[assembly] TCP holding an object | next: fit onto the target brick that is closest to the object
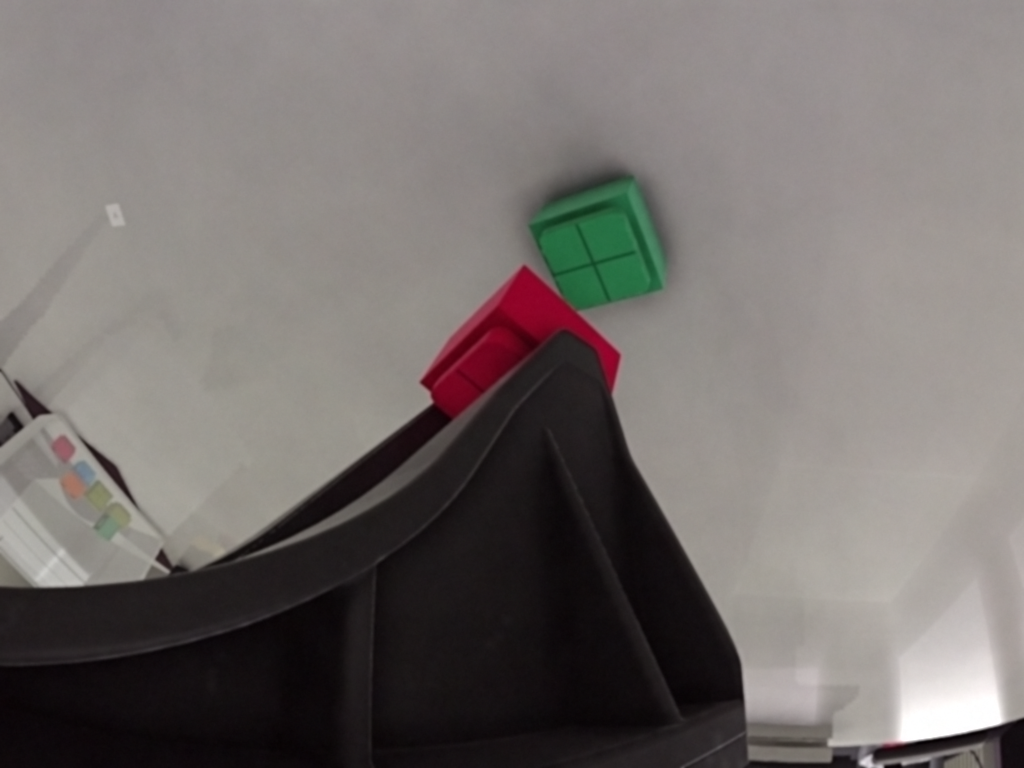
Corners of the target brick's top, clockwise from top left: (534, 236), (620, 209), (652, 292), (569, 312)
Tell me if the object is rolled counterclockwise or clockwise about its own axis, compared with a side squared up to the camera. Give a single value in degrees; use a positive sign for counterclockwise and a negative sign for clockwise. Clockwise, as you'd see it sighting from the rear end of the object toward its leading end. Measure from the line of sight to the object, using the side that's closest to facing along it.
-20
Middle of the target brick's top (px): (593, 263)
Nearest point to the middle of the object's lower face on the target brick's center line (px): (569, 324)
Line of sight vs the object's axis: 38 degrees
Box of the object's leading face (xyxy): [449, 263, 622, 413]
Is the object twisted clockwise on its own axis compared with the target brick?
No
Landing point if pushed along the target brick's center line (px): (562, 283)
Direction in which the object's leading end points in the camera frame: [0.29, -0.61, 0.74]
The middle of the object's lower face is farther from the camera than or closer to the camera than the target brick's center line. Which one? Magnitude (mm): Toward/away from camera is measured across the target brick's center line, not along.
Farther, 10.5 mm
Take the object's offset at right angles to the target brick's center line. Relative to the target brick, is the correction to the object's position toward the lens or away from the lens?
Toward the lens
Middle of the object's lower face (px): (531, 345)
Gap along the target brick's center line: 33.6 mm
